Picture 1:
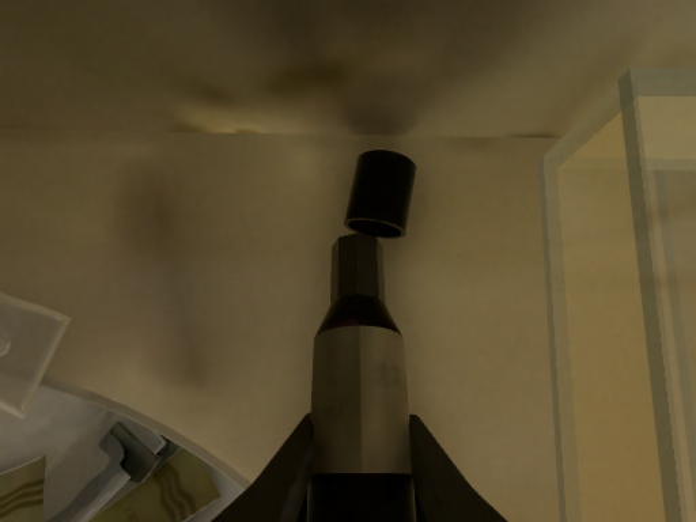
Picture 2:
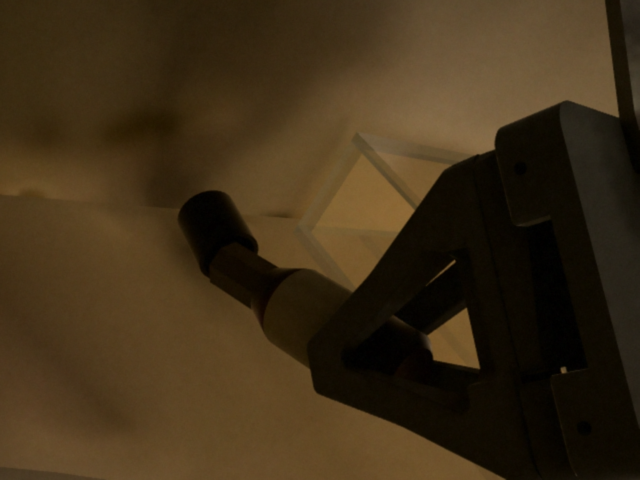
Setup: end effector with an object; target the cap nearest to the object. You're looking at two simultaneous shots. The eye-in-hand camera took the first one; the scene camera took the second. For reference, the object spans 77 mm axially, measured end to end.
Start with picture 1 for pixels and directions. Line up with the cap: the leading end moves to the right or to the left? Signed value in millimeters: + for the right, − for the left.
4.6
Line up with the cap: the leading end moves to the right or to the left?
right
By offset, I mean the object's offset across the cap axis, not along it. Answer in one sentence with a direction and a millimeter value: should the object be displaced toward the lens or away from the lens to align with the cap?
It should be displaced 1.7 mm away from the lens.
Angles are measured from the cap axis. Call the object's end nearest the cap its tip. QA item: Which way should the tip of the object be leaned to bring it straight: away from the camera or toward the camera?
The tip should be leaned 19° toward the camera.
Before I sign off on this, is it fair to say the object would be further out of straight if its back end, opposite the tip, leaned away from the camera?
No
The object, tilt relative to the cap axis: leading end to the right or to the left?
left
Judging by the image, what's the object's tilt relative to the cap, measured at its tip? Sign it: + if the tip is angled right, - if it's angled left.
-10°
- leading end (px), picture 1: (357, 247)
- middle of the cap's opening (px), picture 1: (374, 229)
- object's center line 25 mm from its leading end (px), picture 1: (358, 319)
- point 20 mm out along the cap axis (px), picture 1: (363, 287)
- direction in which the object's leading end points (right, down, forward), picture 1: [0.00, -0.86, 0.51]
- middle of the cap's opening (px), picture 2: (229, 256)
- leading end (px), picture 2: (228, 265)
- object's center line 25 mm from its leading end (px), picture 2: (280, 298)
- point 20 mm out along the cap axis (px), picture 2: (251, 297)
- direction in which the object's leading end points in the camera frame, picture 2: [-0.70, -0.38, 0.61]
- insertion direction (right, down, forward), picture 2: [-0.42, -0.64, 0.64]
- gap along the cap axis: 7.5 mm
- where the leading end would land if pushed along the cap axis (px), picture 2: (220, 250)
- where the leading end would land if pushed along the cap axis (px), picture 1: (361, 225)
